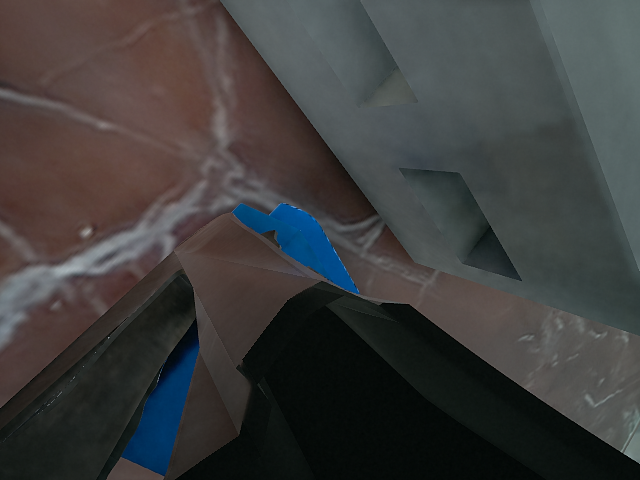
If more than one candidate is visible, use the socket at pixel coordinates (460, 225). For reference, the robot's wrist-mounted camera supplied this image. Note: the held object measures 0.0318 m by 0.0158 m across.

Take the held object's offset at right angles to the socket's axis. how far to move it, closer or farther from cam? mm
farther, 13 mm
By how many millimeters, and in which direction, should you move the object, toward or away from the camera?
13 mm away from the camera
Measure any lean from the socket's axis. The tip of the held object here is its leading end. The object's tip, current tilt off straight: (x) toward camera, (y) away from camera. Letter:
y
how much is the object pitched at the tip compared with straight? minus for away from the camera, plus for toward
-4.3°
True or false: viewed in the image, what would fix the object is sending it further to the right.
True
